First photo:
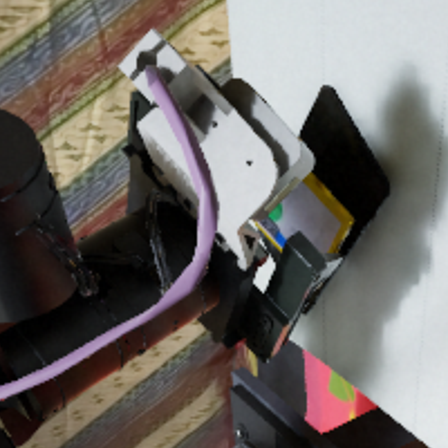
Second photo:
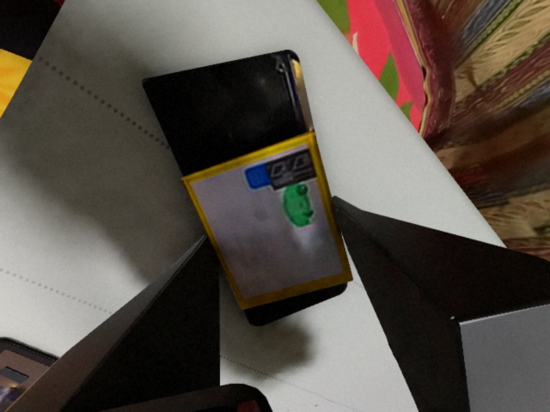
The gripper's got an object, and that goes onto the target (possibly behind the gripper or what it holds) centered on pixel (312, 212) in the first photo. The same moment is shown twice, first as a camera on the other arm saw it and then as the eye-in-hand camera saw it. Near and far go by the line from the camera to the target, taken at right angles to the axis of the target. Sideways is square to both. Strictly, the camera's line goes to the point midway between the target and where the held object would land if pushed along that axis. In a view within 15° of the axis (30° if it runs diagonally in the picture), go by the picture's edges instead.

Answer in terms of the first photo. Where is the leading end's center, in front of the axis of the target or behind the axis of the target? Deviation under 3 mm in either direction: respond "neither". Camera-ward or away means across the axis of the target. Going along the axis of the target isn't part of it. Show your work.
The first photo: leading end at (300, 215), target at (312, 212)
The second photo: leading end at (273, 229), target at (270, 211)
Let g be the gap along the axis, d the offset away from the first photo's camera, and s the offset downward in the first photo
s ≈ -0.1 mm
In the first photo it looks 7.8 mm out along the axis: 0.85 g + 0.53 d = 7.8
In the second photo it looks 8.8 mm out along the axis: 0.37 g - 0.75 d - 0.55 s = 8.8
Solving: g = 12.6 mm, d = -5.5 mm
So: In front
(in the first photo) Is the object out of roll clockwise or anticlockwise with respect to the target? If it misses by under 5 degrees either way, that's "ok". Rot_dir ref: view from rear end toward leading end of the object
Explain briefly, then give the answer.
Across its leading end, its midline runs from (263, 175) to (336, 255)
Matched to the target, that would run from (264, 174) to (336, 256)
So it's rolled about 2° anticlockwise
So: ok
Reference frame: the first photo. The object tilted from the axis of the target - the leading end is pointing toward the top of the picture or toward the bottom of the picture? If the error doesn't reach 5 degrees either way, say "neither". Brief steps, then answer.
Leading end at (300, 215)
10 mm back along its center line: (289, 223)
If it were straight, that would be at (287, 219)
The difference has a component of 4.0 px toward the bottom of the picture
At about 1.75 px/mm, that's 4.0 / 1.75 = 2.3 mm
Its rear end leans asin(2.3 / 10) = 13° that way, so its leading end points toward the top of the picture
So: Up
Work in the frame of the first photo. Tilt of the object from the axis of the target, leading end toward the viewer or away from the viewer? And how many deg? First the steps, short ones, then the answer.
If it were straight, the object would be seen about 59° from end-on
It's seen about 57° from end-on
Its rear end leans 59 - 57 = 2° toward the viewer, so its leading end points away from the viewer
So: 2 degrees away
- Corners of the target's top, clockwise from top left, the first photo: (323, 78), (390, 190), (304, 316), (252, 229)
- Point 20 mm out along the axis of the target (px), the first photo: (286, 219)
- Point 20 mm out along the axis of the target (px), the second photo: (277, 224)
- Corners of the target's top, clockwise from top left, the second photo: (138, 81), (296, 37), (350, 291), (251, 331)
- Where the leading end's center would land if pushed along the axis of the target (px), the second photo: (268, 220)
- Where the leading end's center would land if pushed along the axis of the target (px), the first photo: (317, 211)
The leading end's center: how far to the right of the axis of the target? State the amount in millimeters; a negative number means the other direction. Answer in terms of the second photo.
-3.0
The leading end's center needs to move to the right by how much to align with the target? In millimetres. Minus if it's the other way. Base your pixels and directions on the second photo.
3.0
